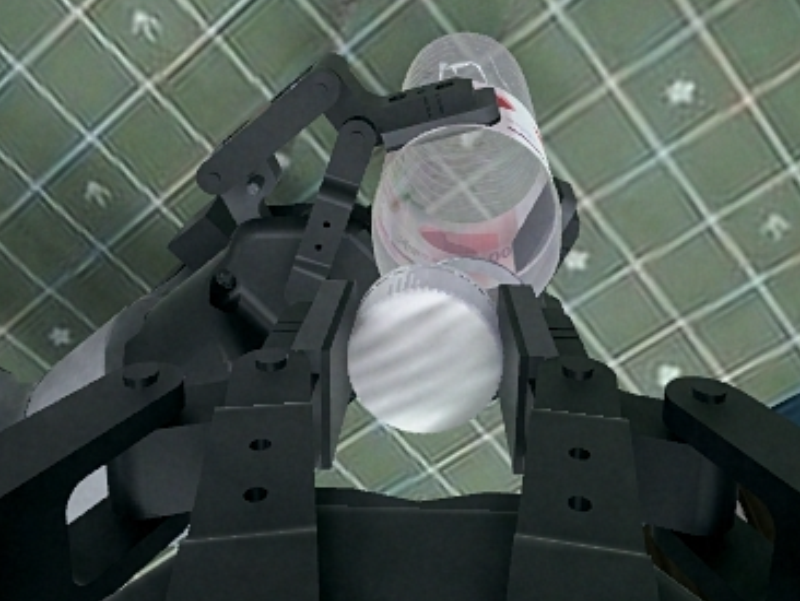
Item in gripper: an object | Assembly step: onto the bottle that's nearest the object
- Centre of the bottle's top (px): (466, 316)
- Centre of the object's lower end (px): (426, 331)
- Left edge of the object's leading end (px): (354, 329)
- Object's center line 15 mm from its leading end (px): (424, 362)
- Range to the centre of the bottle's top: 18.6 cm
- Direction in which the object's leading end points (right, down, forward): [0.03, -0.20, 0.98]
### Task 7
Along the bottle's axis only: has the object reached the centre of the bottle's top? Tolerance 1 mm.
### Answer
No
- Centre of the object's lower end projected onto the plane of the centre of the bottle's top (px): (430, 277)
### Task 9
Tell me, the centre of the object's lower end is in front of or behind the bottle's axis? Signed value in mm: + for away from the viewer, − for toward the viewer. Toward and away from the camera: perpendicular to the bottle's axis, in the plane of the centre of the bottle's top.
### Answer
-11.1
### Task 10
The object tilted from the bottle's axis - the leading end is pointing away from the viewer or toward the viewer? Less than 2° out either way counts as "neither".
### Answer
Away
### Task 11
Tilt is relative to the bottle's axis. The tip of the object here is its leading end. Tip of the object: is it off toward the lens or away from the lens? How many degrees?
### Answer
Away from the lens, 11.7°
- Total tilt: 11.7°
